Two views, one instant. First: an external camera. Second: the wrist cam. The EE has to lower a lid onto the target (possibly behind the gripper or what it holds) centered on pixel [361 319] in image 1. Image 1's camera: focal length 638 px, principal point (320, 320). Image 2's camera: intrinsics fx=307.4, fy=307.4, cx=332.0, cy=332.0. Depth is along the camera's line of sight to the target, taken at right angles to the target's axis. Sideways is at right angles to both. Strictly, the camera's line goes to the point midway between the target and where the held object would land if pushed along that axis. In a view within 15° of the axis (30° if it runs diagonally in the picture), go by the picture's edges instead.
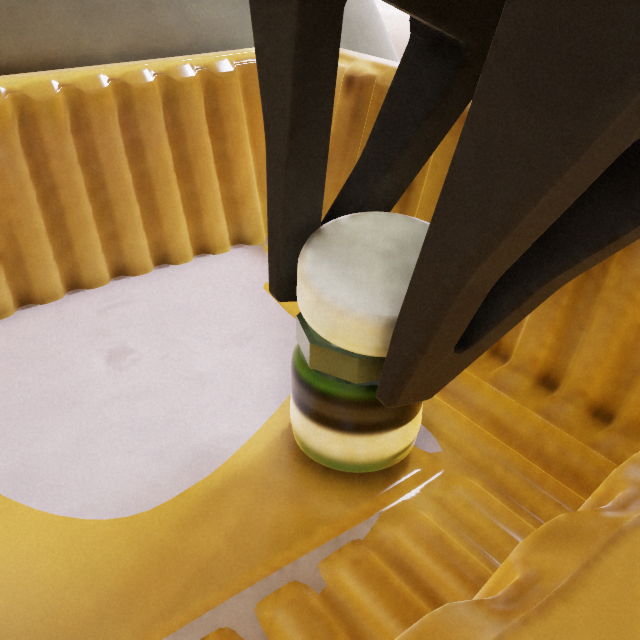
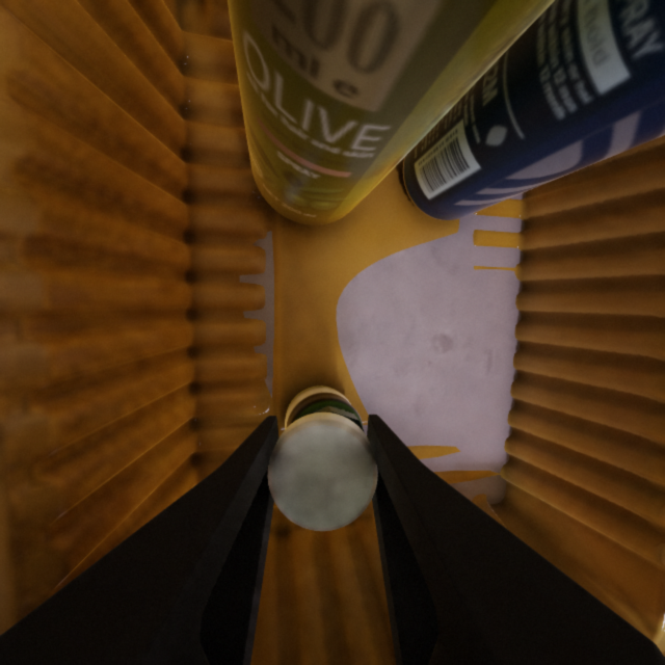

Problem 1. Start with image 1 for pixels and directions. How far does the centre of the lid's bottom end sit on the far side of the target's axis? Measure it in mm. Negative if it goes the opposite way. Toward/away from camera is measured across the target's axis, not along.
-3

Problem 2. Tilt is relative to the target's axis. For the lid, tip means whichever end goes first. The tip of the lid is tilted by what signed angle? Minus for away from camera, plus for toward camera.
-13°

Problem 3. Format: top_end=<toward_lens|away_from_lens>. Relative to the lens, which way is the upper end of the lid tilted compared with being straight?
top_end=toward_lens

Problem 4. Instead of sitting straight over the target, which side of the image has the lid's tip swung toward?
Left

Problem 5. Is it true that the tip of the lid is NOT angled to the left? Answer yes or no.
no
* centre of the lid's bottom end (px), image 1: (379, 295)
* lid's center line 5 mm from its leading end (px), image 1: (382, 276)
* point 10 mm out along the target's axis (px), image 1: (363, 277)
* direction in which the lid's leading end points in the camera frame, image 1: [-0.04, 0.70, 0.72]
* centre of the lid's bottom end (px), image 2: (323, 463)
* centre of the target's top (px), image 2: (332, 450)
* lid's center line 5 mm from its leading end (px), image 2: (323, 470)
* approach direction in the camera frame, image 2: [-0.21, -0.09, 0.97]
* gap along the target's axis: 8 mm
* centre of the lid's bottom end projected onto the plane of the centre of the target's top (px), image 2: (319, 452)
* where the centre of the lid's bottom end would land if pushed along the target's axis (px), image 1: (377, 329)

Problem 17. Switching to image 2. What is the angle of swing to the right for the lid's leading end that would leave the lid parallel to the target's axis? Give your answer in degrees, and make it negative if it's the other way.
-8

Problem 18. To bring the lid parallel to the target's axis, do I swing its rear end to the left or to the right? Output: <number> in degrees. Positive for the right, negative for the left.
8
